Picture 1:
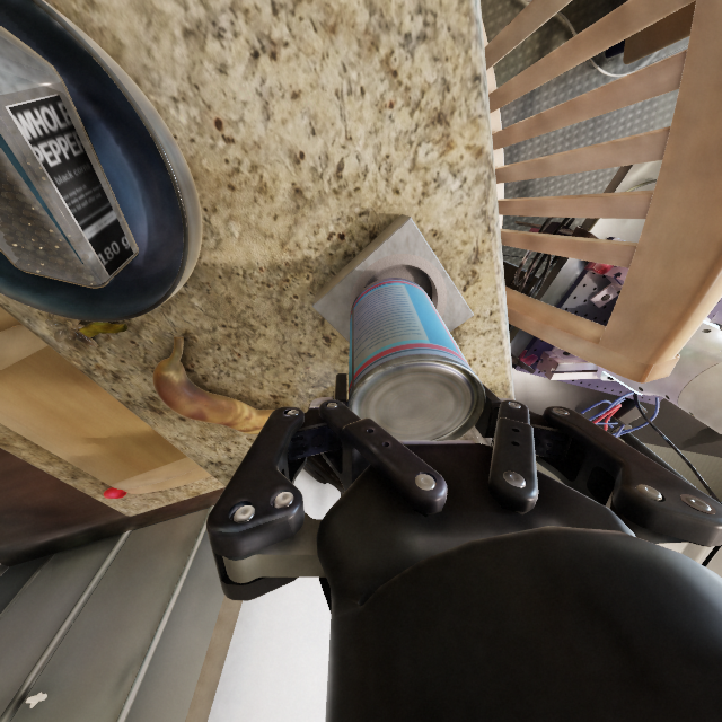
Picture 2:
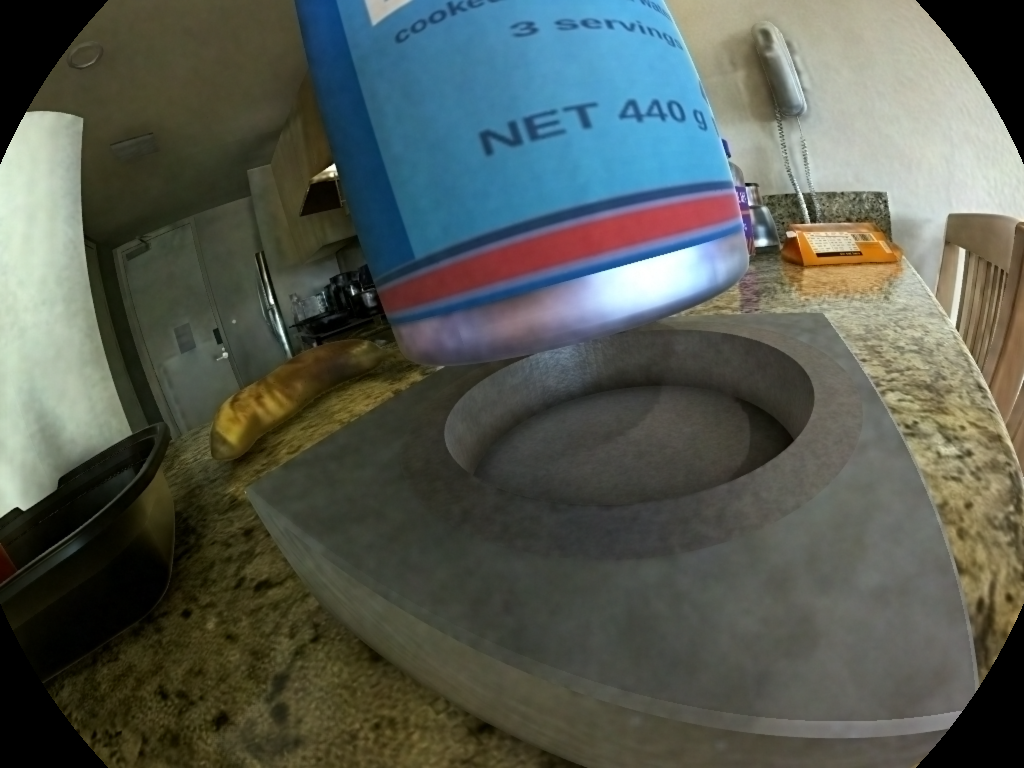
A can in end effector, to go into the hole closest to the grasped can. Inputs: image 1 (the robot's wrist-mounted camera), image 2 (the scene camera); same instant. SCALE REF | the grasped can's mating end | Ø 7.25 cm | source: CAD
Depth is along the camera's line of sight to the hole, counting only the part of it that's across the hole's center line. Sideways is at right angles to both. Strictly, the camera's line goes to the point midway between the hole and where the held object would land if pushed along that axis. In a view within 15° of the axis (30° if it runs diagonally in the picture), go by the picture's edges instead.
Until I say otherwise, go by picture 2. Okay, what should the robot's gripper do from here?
Swing the can's rear end 4° right, pivoting on its leading end. Shift the can 8 mm right and 7 mm toward the camera. Then push it straight in.
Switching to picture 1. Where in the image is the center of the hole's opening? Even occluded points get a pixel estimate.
(398, 305)
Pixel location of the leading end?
(390, 316)
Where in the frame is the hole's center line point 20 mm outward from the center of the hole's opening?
(402, 313)
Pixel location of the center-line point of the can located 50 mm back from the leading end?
(398, 348)
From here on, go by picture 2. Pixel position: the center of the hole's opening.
(625, 382)
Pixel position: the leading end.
(572, 297)
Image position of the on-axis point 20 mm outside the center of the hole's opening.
(610, 283)
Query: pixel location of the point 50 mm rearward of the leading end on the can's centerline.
(500, 77)
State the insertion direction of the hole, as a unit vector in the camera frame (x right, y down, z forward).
[0.22, 0.91, 0.34]
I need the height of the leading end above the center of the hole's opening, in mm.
17 mm
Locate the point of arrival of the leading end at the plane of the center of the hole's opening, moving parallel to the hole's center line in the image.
(587, 375)
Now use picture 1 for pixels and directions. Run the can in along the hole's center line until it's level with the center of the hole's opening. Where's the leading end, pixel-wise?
(387, 309)
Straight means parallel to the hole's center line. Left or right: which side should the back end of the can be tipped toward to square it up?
Right
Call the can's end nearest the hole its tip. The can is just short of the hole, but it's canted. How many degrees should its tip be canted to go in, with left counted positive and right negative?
+3°
